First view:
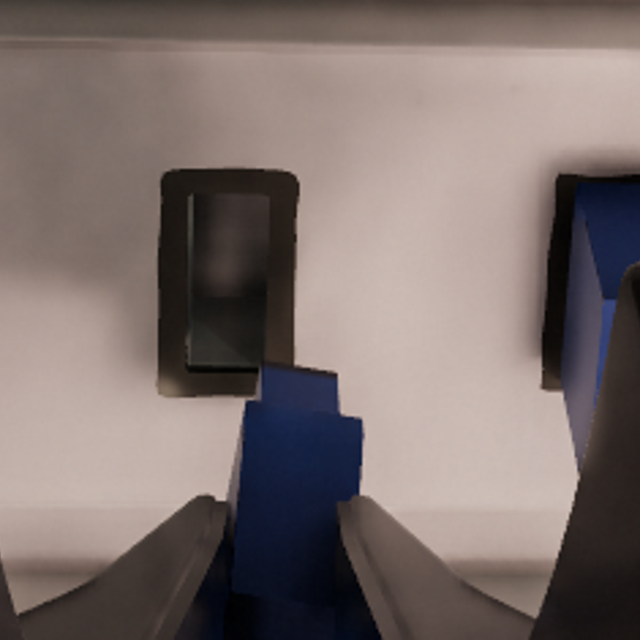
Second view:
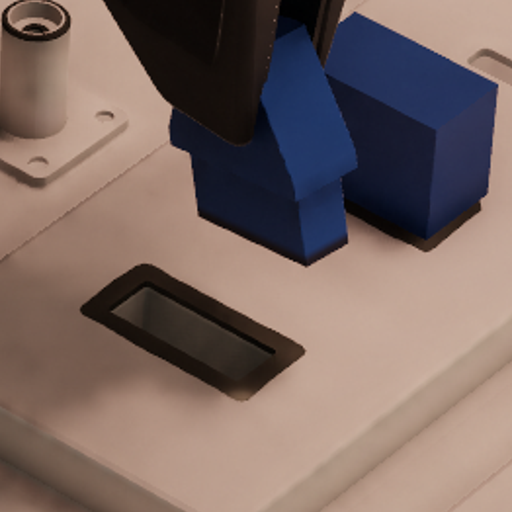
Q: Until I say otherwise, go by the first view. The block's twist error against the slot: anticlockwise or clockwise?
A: The twist error is clockwise.
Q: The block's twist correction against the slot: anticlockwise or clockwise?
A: The twist correction is anticlockwise.
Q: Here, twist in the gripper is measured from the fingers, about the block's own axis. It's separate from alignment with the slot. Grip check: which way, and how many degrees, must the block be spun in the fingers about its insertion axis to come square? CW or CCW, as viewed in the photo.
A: CCW 9.2°
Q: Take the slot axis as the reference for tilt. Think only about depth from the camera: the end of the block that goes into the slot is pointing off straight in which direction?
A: Away from the camera
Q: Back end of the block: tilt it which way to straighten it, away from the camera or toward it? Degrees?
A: Away from the camera, 12.5°
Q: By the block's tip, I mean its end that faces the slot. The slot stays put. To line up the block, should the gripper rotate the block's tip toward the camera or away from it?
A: Rotate the tip 12.5° toward the camera.
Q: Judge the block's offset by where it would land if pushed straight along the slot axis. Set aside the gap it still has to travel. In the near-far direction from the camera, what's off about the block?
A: It's too far from the camera.
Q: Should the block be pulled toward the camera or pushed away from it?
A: pulled
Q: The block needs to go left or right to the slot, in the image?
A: Left
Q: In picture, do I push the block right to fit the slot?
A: No
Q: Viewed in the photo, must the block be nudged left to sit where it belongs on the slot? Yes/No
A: Yes
